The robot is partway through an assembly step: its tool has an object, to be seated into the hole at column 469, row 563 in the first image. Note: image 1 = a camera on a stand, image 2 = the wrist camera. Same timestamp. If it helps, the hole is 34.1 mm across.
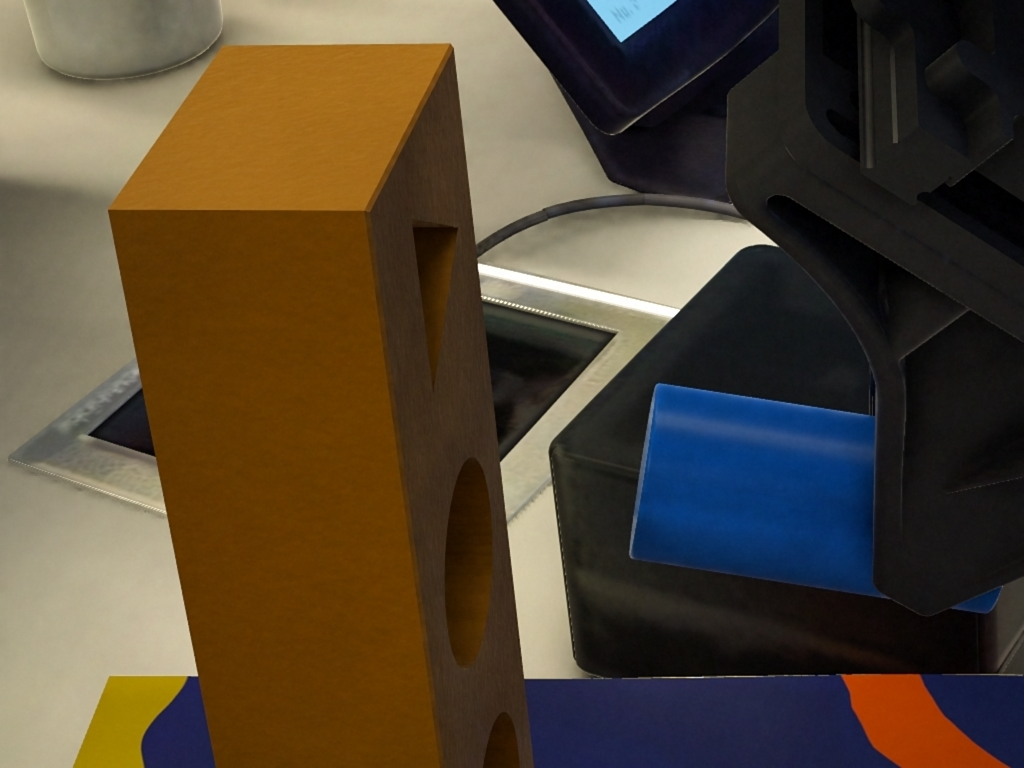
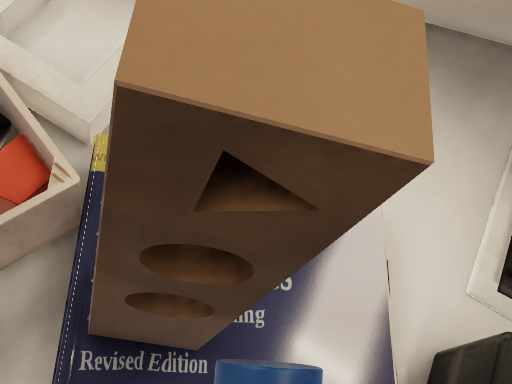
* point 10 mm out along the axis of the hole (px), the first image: (530, 565)
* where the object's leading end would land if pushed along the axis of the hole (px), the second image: (276, 277)
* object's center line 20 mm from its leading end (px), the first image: (762, 488)
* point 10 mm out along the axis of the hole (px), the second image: (191, 299)
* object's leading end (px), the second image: (269, 363)
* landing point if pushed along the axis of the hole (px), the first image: (495, 466)
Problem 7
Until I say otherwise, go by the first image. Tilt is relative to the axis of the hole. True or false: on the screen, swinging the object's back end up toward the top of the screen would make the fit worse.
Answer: False
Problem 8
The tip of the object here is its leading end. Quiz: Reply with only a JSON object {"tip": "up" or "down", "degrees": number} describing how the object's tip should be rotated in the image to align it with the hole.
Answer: {"tip": "down", "degrees": 7}
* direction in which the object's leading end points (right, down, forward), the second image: [0.07, -0.97, 0.25]
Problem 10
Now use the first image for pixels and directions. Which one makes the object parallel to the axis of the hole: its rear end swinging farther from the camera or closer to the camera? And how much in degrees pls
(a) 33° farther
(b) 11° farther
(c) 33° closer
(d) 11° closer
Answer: d
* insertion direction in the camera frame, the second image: [0.09, -0.89, 0.45]
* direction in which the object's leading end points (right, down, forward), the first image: [-0.99, -0.15, 0.03]
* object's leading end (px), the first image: (642, 470)
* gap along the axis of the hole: 2.49 cm
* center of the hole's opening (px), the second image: (196, 265)
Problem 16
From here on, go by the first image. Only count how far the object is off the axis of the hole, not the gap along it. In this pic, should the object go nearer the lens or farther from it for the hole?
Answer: Nearer
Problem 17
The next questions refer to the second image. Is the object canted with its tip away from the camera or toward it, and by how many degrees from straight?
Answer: Tip toward the camera, 13°
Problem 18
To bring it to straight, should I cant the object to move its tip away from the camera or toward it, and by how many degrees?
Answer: Tip away from the camera, 13°
